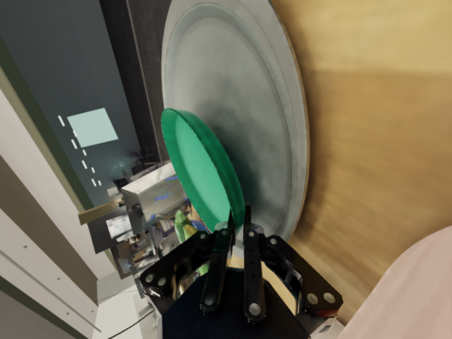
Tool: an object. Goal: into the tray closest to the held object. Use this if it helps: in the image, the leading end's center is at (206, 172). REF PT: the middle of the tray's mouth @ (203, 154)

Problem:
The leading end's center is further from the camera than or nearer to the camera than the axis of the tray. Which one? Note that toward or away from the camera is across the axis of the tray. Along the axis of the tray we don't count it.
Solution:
nearer

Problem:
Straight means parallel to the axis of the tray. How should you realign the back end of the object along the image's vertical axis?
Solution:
Tilt it up

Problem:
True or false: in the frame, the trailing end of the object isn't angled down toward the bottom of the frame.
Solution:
False

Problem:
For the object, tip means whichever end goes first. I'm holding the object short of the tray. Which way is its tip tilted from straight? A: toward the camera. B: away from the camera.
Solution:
A

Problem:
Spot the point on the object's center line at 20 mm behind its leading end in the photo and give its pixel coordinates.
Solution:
(193, 179)

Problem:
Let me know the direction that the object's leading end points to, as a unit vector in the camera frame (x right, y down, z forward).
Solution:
[0.81, -0.41, 0.42]

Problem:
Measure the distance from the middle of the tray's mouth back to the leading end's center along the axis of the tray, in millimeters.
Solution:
11.3 mm

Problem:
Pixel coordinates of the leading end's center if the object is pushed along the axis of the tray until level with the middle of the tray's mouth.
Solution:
(213, 170)

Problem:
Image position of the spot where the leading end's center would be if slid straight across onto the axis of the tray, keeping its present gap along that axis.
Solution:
(196, 156)
